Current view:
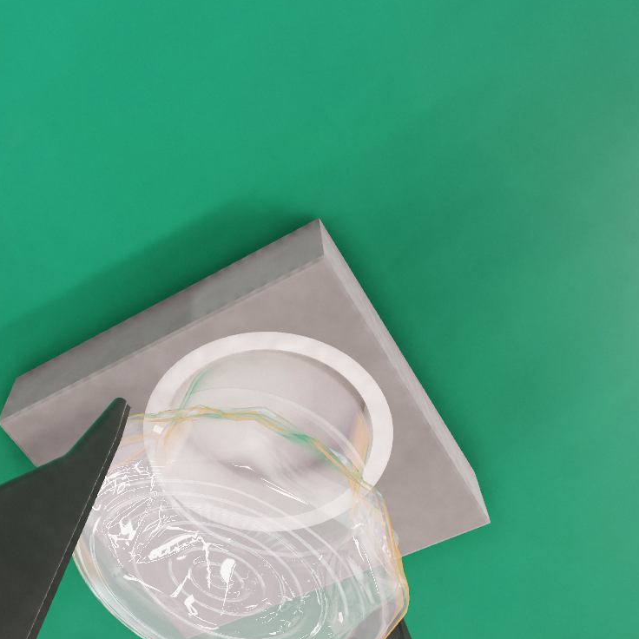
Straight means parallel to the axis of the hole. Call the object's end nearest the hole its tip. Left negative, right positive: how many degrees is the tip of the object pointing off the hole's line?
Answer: 14.9°
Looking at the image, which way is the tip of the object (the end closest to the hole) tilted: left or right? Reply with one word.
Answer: right
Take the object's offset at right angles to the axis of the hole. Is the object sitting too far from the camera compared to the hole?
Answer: No
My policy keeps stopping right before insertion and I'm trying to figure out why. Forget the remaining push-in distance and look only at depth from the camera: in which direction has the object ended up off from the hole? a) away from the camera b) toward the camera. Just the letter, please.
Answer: b
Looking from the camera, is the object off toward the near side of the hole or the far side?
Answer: Near side
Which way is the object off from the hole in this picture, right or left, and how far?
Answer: Right, 1.8 mm
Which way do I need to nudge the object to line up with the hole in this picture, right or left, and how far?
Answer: Left, 1.8 mm
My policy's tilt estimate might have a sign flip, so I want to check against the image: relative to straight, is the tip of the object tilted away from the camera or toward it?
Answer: The tip is tilted toward the camera.
